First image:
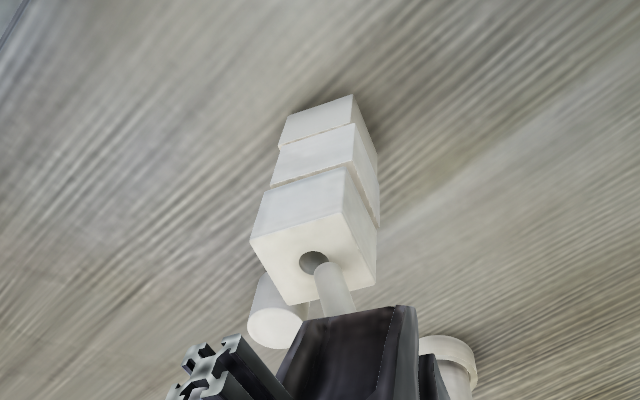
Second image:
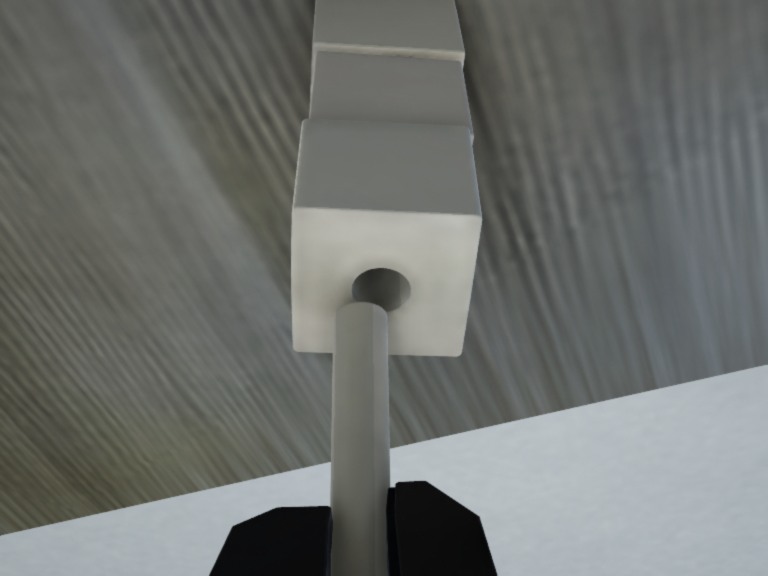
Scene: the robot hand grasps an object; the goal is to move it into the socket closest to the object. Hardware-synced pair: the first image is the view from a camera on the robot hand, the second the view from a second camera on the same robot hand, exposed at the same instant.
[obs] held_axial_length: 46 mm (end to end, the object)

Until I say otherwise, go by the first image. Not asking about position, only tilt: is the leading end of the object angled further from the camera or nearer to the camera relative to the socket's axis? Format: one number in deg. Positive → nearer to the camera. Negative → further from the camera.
-9.1
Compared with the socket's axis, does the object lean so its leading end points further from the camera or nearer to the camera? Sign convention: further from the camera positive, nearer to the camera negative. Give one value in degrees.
9.1
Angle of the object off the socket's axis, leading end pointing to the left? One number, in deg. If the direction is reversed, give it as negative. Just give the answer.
14.1
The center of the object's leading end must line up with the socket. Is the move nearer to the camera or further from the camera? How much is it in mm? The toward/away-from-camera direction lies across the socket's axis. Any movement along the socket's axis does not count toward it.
nearer, 1.3 mm
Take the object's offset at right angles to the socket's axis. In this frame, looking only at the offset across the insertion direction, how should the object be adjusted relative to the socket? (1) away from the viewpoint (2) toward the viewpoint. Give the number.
2
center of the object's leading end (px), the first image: (327, 273)
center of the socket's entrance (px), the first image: (314, 263)
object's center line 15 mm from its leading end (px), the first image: (337, 303)
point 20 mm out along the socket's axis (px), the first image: (306, 311)
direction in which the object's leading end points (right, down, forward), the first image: [-0.17, -0.44, 0.88]
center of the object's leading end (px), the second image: (360, 314)
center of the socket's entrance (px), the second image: (381, 291)
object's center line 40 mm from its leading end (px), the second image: (360, 565)
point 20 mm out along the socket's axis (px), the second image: (383, 383)
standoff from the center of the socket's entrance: 2.1 mm
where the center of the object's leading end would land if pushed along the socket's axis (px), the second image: (360, 305)
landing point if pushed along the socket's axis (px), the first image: (328, 268)
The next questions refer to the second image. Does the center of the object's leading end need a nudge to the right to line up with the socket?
yes
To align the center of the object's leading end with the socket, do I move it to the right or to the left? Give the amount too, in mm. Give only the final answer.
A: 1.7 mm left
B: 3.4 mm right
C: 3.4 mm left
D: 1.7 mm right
B
